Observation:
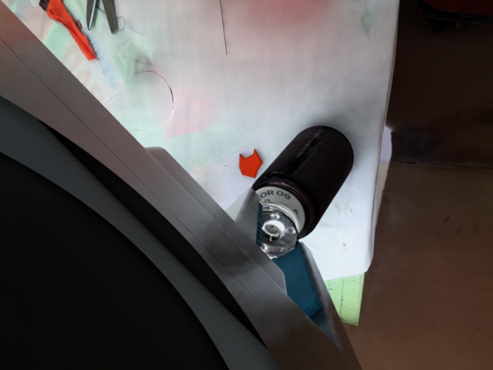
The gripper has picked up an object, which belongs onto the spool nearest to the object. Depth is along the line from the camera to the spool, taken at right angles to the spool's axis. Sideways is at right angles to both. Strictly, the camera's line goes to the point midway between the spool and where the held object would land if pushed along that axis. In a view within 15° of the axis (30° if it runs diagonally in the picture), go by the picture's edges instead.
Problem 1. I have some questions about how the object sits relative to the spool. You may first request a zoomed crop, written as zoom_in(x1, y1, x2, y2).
zoom_in(210, 120, 350, 260)
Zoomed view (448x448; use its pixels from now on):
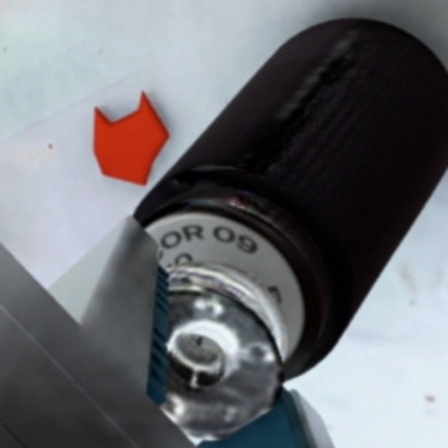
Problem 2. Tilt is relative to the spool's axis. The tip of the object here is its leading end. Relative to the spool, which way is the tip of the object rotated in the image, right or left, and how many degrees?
Left, 8.0 degrees
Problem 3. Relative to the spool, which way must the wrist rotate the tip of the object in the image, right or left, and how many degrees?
Right, 8.0 degrees
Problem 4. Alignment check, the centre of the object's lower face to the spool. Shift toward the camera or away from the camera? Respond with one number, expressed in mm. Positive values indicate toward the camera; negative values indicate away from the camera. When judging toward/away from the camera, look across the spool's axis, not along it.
-3.4
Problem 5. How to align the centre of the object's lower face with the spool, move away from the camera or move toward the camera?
away
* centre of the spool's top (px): [213, 302]
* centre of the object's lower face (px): [209, 329]
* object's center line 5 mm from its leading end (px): [202, 348]
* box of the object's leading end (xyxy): [135, 258, 287, 395]
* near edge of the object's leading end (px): [252, 273]
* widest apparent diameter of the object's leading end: 158 px
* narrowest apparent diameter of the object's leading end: 132 px
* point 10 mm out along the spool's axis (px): [190, 332]
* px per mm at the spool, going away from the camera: 5.7
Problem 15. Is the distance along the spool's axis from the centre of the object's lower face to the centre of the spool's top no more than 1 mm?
no
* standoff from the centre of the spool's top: 11.5 mm
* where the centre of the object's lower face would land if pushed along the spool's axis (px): [235, 294]
